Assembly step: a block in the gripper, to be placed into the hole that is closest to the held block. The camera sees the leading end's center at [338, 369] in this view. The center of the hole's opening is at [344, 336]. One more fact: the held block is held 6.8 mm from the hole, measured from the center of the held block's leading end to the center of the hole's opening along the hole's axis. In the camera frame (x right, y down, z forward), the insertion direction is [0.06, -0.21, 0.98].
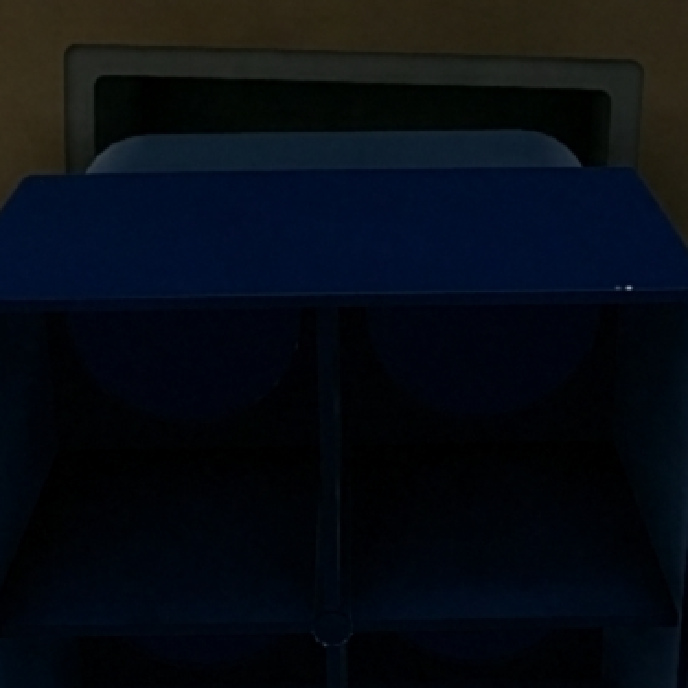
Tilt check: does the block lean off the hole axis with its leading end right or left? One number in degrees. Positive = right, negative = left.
-4
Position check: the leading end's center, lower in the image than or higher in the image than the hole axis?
lower
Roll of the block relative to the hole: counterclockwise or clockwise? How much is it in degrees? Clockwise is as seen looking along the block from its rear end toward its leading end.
counterclockwise, 2 degrees
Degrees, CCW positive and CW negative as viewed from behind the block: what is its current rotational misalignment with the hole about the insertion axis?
2°
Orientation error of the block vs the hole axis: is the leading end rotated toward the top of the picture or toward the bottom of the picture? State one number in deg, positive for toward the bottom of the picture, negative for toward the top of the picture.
-10
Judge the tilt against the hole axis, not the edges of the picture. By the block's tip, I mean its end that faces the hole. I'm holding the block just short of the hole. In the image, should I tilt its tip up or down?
Down
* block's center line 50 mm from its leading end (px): [335, 584]
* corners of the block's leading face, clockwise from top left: [73, 134], [592, 126], [572, 575], [114, 584]
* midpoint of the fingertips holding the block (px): [335, 537]
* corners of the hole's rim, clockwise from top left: [93, 74], [612, 89], [582, 585], [100, 562]
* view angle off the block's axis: 23 degrees
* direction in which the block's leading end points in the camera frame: [-0.02, -0.37, 0.93]
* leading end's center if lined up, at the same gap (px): [340, 348]
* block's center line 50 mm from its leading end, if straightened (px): [291, 498]
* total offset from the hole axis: 2.7 mm
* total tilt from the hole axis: 11 degrees
